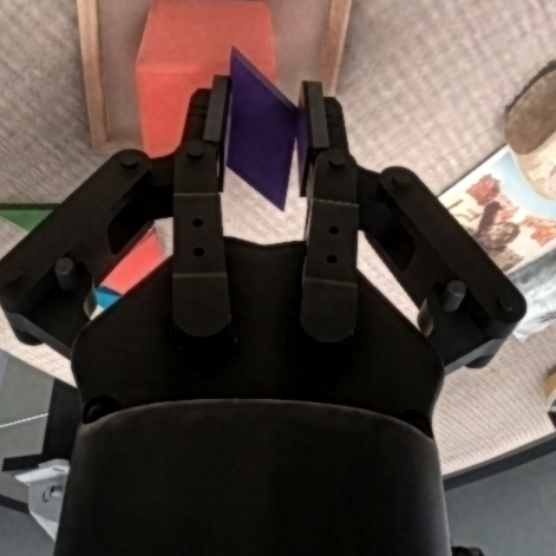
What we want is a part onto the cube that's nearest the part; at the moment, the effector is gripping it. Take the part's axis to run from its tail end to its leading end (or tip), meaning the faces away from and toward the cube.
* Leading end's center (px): [260, 132]
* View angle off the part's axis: 41°
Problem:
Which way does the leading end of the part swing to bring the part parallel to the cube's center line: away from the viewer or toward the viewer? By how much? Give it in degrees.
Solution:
0°
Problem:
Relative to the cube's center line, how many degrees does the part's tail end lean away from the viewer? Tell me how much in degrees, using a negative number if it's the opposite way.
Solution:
0
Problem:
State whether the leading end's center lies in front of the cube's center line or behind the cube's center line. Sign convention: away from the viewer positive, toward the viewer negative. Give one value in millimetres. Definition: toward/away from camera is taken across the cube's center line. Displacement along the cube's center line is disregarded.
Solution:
-3.8
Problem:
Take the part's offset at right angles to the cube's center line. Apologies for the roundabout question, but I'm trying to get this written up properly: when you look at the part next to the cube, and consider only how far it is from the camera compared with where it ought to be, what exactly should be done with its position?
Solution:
Move it farther from the camera
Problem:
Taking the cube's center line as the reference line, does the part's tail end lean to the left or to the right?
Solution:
Left
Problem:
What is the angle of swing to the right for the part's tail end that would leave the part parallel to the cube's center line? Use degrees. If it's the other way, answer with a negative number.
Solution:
3
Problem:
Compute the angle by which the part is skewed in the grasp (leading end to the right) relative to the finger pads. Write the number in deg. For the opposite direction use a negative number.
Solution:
0
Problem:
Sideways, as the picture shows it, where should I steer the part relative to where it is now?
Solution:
Further left
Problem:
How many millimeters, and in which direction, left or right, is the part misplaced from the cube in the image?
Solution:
21.1 mm, right
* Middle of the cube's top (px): [205, 122]
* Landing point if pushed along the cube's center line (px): [259, 114]
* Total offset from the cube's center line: 21.5 mm
